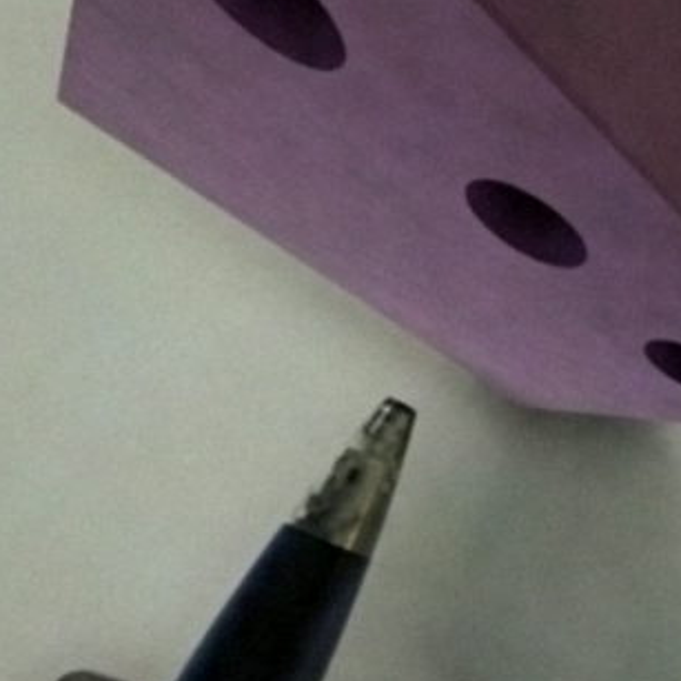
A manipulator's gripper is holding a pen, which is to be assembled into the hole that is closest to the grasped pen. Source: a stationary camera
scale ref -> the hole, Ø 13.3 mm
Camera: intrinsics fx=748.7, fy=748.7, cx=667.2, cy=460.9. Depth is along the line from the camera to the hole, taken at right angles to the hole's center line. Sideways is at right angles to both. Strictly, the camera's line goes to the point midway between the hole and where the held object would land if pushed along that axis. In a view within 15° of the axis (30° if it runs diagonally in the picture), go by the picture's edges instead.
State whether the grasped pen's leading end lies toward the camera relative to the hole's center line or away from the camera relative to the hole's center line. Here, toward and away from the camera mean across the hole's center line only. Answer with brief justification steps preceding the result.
Leading end at [401, 405], hole at [526, 226]
Gap along the axis ≈ 21.1 mm
Pushed straight in, it lands at [500, 229]
Its miss has a component of 16.7 px away from the camera
Scale that way ≈ 3.92 px/mm
Offset = 16.7 / 3.92 = 4.3 mm
Answer: Away
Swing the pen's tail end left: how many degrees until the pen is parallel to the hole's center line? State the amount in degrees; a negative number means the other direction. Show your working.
Leading end at [401, 405]
20 mm back along its center line: [298, 596]
If it were straight, that would be at [294, 594]
The difference has a component of 4.3 px right
At about 11.66 px/mm, that's 4.3 / 11.66 = 0.4 mm
Its tail end leans asin(0.4 / 20) = 1° that way, so its leading end points left
Answer: 1
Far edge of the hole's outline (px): [513, 248]
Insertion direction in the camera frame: [0.41, -0.88, 0.23]
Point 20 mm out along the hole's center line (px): [430, 400]
